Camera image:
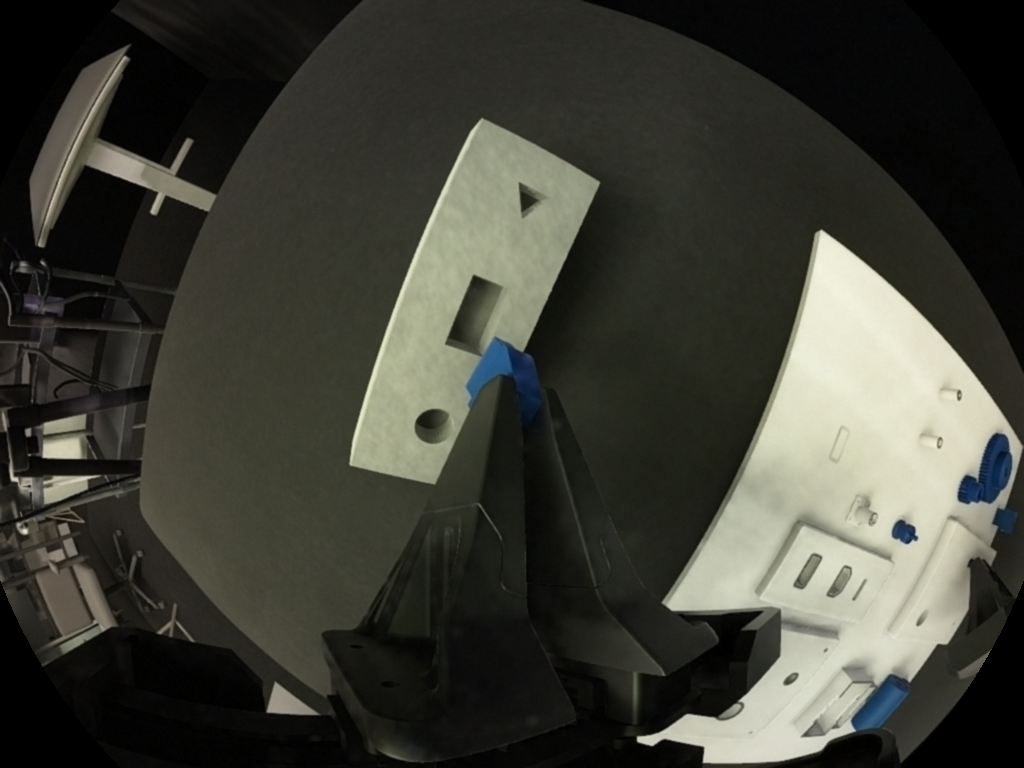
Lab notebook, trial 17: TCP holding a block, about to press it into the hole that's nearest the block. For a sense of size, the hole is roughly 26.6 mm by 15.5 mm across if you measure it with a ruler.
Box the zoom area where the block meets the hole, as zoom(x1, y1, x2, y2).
zoom(370, 230, 600, 460)
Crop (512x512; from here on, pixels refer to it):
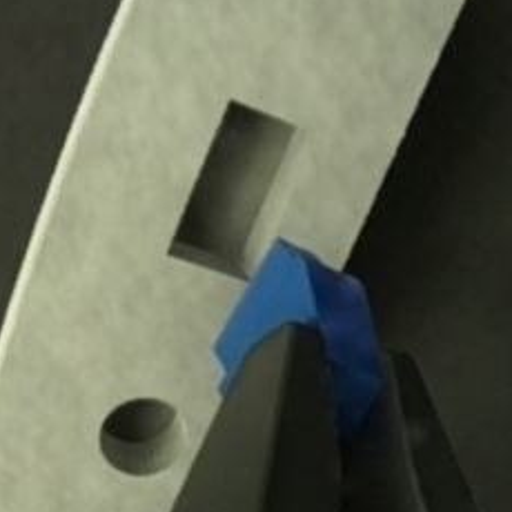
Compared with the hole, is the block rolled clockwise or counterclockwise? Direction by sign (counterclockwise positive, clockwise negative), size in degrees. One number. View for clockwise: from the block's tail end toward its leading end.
-6
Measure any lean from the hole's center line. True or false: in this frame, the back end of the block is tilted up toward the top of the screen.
False
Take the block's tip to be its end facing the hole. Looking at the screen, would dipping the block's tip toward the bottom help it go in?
Yes
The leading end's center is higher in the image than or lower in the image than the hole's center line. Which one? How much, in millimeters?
lower, 9.3 mm
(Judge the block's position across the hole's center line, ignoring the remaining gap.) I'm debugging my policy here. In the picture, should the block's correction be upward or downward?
Upward
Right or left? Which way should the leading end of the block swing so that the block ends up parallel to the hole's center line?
right
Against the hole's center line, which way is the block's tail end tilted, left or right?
right
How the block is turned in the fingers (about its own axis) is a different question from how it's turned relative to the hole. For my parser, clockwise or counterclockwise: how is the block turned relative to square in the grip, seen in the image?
clockwise
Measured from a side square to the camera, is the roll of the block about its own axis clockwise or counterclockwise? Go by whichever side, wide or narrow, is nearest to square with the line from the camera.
counterclockwise
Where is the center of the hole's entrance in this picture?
(241, 194)
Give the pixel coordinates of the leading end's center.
(263, 301)
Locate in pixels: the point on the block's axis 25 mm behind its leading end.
(333, 401)
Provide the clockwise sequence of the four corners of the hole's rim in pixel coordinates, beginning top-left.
(230, 98), (318, 135), (253, 284), (166, 254)
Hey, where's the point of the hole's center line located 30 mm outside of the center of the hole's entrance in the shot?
(291, 248)
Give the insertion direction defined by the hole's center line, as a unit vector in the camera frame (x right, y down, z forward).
[-0.29, -0.39, 0.88]
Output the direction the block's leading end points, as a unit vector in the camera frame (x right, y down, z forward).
[-0.37, -0.49, 0.79]
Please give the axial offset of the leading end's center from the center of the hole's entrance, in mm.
23.4 mm
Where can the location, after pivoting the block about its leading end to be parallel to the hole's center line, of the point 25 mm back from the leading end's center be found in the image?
(316, 380)
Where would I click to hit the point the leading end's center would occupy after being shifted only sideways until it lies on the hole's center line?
(278, 234)
